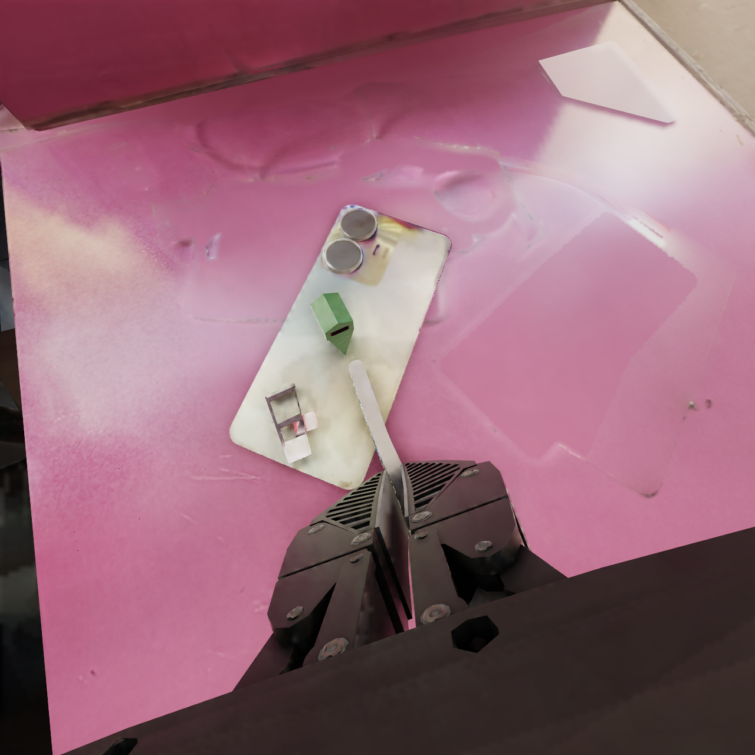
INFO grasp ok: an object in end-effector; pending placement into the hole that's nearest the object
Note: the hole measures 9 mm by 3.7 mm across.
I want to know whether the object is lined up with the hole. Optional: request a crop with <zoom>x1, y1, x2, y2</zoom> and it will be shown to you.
<zoom>300, 290, 430, 420</zoom>
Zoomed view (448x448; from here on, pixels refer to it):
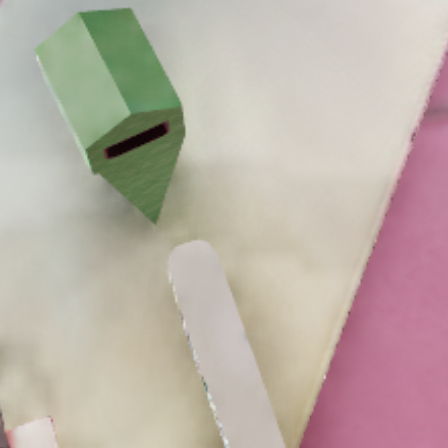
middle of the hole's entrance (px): (137,141)
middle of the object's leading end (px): (186,245)
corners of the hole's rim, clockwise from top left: (105,148), (165,121), (167,133), (108,160)
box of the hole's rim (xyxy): [105, 121, 167, 160]
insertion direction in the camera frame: [-0.45, -0.85, 0.27]
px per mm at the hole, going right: 7.2
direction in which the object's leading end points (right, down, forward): [-0.34, -0.92, 0.18]
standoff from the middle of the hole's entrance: 16.0 mm
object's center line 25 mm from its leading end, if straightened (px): (268,405)
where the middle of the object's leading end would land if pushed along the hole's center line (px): (136,149)
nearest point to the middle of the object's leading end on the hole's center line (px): (186,237)
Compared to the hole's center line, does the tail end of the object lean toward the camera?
no
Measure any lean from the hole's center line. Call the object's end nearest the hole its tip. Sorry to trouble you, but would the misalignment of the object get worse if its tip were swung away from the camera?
No
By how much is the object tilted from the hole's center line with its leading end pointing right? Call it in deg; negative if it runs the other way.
7
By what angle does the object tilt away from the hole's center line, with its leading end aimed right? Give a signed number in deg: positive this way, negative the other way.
7
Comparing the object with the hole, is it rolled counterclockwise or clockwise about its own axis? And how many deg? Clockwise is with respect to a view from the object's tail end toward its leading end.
clockwise, 5°
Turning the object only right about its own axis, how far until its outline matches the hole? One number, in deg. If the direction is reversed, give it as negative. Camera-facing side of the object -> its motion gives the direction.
-5
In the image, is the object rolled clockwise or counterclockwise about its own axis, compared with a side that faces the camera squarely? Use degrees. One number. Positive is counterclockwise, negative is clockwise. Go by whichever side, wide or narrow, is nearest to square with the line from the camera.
-9
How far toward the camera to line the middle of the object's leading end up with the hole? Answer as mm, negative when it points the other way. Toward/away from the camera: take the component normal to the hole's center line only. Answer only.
2.4
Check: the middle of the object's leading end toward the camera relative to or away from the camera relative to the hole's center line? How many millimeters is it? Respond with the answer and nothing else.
away, 2.4 mm
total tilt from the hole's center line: 9°
